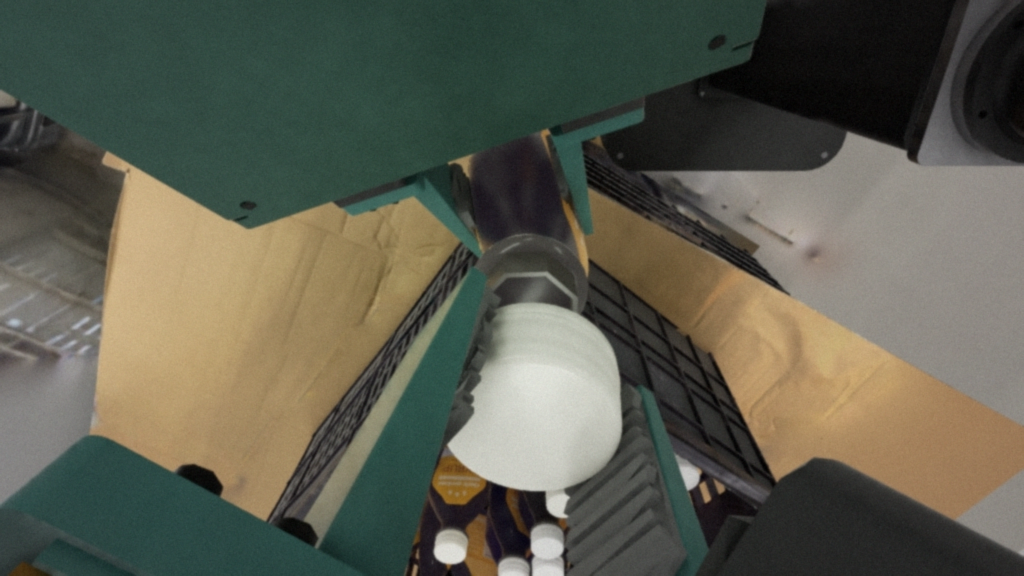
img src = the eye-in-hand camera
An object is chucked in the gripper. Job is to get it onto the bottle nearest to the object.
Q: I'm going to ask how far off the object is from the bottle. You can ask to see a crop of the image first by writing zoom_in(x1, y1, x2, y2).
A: zoom_in(310, 140, 660, 490)
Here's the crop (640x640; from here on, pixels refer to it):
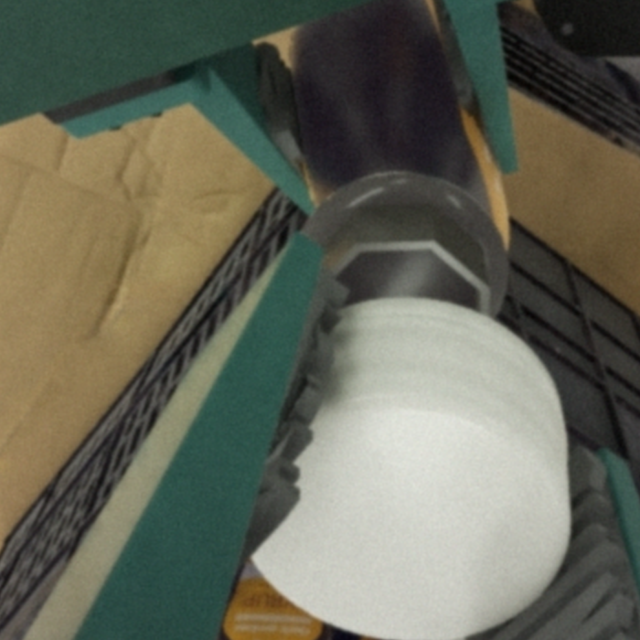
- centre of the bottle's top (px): [399, 324]
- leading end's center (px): [411, 422]
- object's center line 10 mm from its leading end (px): [405, 476]
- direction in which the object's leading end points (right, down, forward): [0.11, -0.49, 0.87]
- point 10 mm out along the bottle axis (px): [398, 356]
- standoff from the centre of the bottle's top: 37.1 mm
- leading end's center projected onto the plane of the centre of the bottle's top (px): [412, 285]
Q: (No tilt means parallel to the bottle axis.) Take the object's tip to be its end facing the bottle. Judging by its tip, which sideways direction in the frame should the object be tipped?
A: Left
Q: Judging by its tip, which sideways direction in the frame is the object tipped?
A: Right
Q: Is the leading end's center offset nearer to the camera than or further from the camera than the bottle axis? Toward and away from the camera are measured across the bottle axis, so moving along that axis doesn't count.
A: nearer
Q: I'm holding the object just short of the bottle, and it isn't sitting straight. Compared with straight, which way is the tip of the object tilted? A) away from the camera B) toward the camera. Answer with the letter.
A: B
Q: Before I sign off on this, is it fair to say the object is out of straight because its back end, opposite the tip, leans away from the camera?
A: Yes
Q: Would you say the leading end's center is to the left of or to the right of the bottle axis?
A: right
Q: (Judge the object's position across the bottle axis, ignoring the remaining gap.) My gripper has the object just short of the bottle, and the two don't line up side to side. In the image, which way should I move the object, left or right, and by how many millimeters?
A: Left, 2.0 mm
